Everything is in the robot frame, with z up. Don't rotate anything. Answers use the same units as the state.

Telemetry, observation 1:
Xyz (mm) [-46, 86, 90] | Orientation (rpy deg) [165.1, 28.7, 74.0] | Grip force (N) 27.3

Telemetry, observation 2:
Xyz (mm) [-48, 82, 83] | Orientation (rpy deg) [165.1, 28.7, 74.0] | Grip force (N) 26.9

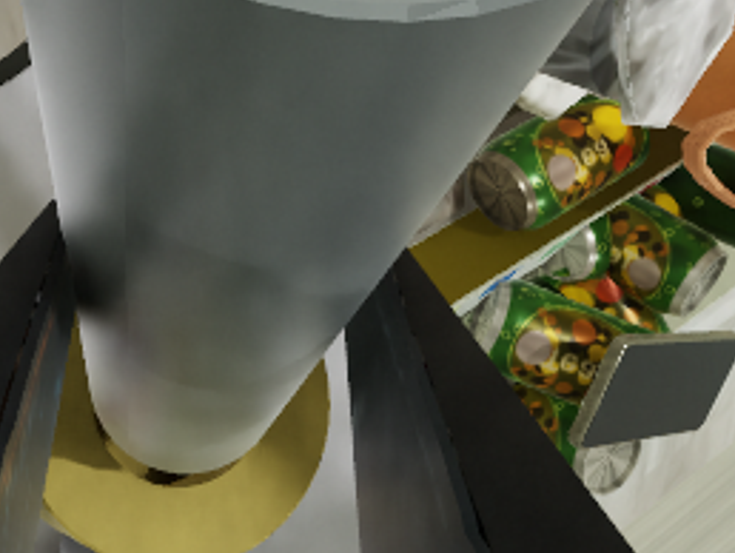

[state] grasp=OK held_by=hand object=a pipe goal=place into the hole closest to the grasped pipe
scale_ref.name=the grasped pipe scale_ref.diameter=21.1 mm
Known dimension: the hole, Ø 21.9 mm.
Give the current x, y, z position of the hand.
[-48, 82, 83]
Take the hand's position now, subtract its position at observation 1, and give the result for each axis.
[-2, -4, -7]
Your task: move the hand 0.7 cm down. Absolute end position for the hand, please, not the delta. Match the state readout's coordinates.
[-48, 82, 76]
